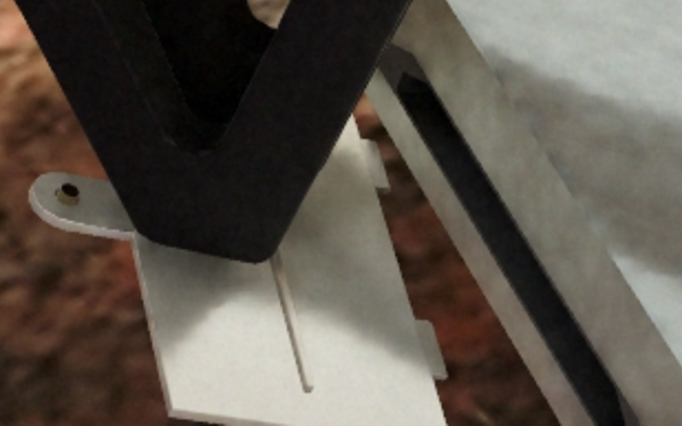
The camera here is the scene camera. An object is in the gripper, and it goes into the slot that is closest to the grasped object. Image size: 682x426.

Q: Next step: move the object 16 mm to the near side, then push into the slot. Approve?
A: No. Tilt the object's back end 10° toward the bottom of the picture and 2° to the near side, pivoting on its leading end. Roll it 4° counterclockwise, as seen from its back end. Then make that move, and slide it straight in.
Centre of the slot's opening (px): (509,247)
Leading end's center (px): (410,256)
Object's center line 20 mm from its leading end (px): (242,229)
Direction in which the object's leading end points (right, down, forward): [0.90, 0.18, 0.40]
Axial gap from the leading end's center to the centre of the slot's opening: 3 mm
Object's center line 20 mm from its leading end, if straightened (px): (243,262)
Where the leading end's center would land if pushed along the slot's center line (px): (436,255)
